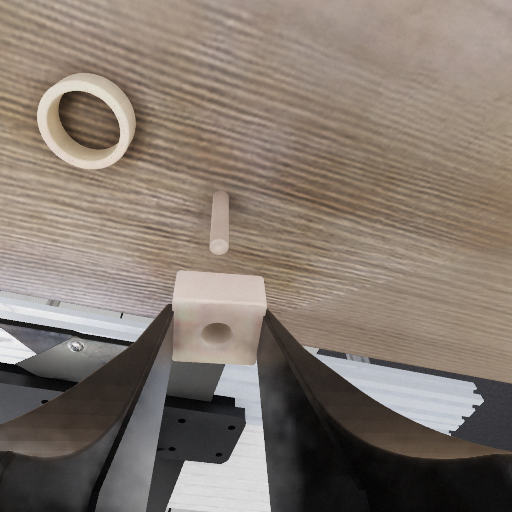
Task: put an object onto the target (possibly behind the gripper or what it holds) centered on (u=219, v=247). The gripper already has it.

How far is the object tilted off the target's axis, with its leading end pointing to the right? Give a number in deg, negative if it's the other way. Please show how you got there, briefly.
Leading end at [217, 304]
10 mm back along its center line: [217, 323]
If it were straight, that would be at [217, 323]
The difference has a component of 0.1 px to the right
At about 2.93 px/mm, that's 0.1 / 2.93 = 0.0 mm
Its rear end leans asin(0.0 / 10) = 0° that way
=> 0
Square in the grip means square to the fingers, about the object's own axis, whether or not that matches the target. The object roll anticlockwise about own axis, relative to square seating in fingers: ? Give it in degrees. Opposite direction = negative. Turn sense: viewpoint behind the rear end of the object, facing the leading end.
-1
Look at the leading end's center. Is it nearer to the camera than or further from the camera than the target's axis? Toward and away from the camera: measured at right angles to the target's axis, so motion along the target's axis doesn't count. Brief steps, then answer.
Leading end at [217, 304], target at [219, 247]
Gap along the axis ≈ 43.2 mm
Pushed straight on, it lands at [220, 240]
Its miss has a component of 7.1 px nearer to the camera
Scale that way ≈ 1.86 px/mm
Offset = 7.1 / 1.86 = 3.8 mm
=> Nearer
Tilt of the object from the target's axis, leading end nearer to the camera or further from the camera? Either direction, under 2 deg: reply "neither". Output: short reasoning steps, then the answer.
If it were straight, the object would be seen about 41° from end-on
It's seen about 41° from end-on
Its rear end leans 41 - 41 = 0°
=> neither
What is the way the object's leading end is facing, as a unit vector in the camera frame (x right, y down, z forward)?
[-0.06, -0.56, 0.83]
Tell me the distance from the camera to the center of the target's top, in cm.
19.0 cm
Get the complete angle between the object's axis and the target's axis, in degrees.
1
